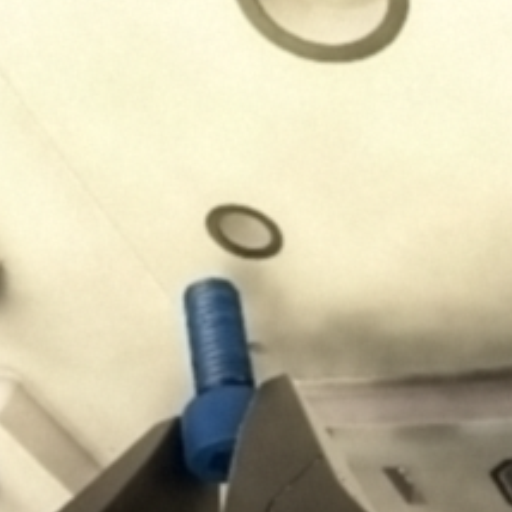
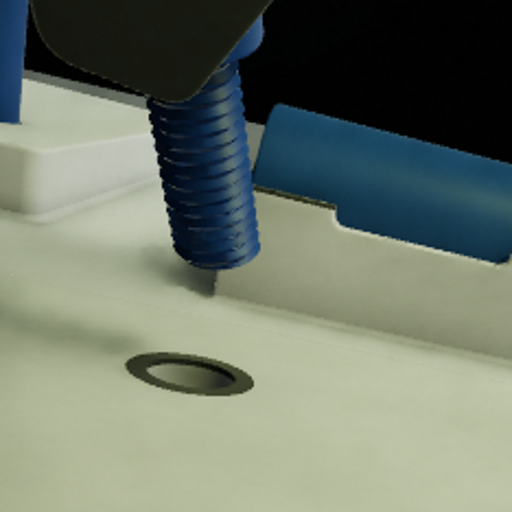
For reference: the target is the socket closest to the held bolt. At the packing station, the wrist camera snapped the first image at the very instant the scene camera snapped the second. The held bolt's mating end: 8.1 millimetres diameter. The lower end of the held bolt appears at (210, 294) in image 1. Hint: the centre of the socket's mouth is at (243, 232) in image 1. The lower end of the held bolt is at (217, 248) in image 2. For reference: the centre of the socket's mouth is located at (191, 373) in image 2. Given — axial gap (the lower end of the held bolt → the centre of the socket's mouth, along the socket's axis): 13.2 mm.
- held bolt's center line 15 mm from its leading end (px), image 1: (223, 378)
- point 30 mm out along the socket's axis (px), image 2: (235, 66)
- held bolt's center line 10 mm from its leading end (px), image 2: (203, 153)
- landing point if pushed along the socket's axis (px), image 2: (199, 373)
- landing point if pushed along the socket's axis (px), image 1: (240, 229)
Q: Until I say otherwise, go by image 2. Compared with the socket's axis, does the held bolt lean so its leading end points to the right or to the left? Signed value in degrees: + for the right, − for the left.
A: +14.1
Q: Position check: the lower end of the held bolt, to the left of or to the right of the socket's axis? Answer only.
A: right
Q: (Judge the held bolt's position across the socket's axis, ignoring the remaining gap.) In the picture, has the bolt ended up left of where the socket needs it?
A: No
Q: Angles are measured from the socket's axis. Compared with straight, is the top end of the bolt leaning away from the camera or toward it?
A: Toward
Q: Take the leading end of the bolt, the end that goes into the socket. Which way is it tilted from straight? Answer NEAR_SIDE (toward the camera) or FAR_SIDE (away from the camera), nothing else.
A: FAR_SIDE
